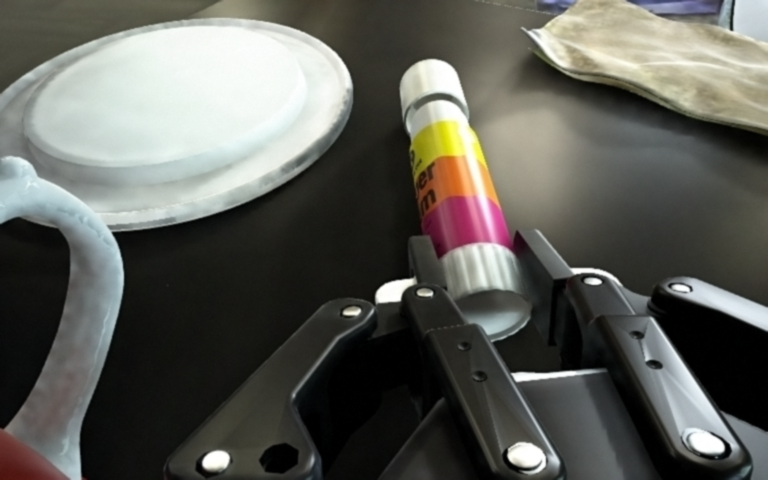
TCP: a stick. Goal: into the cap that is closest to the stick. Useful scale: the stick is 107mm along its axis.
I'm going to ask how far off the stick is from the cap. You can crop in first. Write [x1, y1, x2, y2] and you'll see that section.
[310, 40, 600, 330]
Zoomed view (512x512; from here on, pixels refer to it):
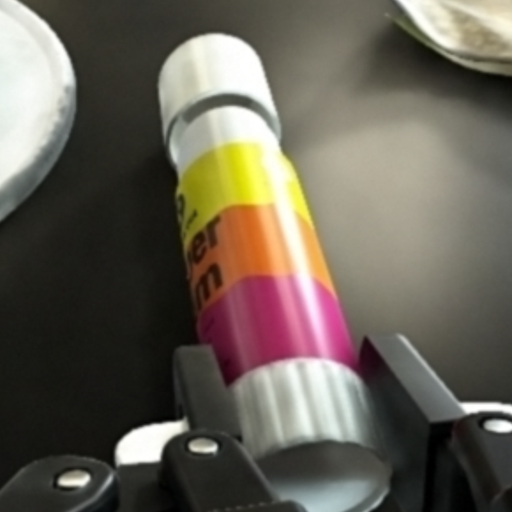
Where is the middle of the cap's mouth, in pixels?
(222, 140)
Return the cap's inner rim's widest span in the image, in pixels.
108
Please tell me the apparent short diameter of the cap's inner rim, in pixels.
89
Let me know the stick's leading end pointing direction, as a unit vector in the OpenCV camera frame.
[-0.07, -0.72, 0.69]
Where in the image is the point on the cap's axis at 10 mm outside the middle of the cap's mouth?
(227, 163)
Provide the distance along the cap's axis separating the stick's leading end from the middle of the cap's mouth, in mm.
5.7
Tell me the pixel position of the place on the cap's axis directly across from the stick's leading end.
(225, 153)
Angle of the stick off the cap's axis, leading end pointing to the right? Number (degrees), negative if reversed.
-1
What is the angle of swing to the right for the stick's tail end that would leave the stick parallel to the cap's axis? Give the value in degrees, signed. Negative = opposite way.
-1
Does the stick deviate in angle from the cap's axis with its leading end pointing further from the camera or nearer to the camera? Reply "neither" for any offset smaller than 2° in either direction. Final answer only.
neither
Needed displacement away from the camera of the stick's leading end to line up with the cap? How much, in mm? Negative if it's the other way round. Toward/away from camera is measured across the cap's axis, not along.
2.1
